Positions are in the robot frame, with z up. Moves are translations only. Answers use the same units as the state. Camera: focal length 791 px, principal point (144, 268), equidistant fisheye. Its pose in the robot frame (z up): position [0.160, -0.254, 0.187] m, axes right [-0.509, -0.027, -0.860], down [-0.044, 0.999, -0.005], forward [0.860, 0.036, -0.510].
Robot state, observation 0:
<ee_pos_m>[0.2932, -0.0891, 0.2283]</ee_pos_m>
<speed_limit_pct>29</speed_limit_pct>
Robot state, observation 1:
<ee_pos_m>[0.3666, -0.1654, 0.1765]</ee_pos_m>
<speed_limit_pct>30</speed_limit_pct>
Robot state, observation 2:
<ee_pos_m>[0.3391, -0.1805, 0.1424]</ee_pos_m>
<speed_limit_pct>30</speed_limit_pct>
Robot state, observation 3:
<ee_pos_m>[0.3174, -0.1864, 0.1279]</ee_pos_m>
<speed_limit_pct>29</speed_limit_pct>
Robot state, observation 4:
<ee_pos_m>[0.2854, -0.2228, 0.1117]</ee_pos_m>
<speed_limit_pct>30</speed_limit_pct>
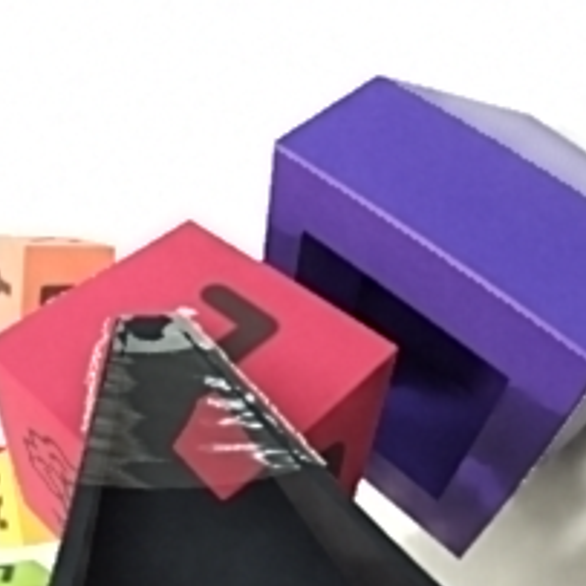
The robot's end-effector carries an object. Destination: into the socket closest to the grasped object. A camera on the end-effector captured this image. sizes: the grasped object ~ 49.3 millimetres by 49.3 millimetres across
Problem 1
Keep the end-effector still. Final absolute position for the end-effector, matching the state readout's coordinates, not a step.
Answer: [0.2854, -0.2228, 0.1117]
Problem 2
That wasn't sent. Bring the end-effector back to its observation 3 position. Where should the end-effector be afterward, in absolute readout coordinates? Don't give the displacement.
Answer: [0.3174, -0.1864, 0.1279]
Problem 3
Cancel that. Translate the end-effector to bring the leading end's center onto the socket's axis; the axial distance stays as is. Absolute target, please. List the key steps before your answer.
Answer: Now at [0.2854, -0.2228, 0.1117]
Move by [-0.0079, 0.0109, -0.0066]
x: 0.2854 - 0.0079 = 0.2775
y: -0.2228 + 0.0109 = -0.2119
z: 0.1117 - 0.0066 = 0.1051
Answer: [0.2775, -0.2119, 0.1051]
